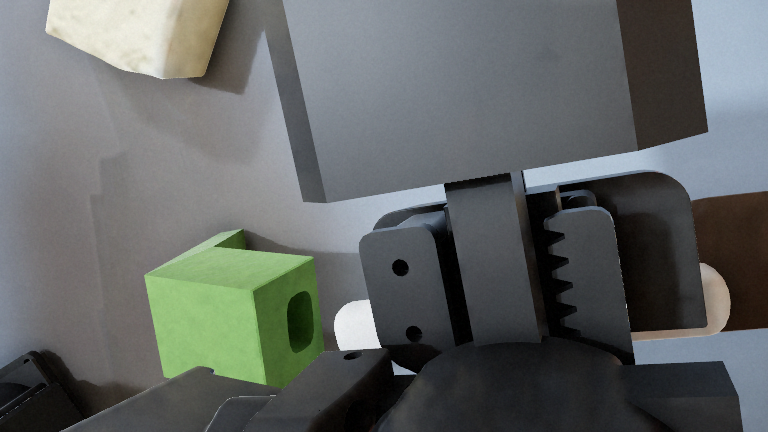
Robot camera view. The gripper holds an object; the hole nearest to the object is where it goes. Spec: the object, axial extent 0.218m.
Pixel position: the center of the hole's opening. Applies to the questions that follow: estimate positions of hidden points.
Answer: [300, 321]

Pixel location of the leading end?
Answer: [337, 333]

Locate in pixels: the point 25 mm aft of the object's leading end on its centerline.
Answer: [407, 326]

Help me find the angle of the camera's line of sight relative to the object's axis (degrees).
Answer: 64.8

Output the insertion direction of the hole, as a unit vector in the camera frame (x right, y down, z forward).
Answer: [-0.87, -0.05, 0.48]

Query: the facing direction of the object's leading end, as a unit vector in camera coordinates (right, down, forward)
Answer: [-0.93, 0.15, 0.33]

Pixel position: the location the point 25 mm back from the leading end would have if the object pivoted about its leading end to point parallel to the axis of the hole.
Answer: [402, 344]

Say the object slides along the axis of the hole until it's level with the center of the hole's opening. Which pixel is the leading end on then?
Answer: [311, 328]

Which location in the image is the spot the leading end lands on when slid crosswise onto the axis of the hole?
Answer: [327, 326]

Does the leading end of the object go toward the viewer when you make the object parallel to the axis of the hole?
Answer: no

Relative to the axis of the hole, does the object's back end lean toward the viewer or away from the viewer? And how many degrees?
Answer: 6.2° away

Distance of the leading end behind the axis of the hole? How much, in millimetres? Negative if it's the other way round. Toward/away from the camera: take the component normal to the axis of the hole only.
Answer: 6.8

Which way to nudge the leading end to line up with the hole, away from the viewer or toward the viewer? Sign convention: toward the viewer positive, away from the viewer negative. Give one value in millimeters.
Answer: 6.8

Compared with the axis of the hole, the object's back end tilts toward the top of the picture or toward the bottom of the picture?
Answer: up

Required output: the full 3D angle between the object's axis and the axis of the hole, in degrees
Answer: 14.9
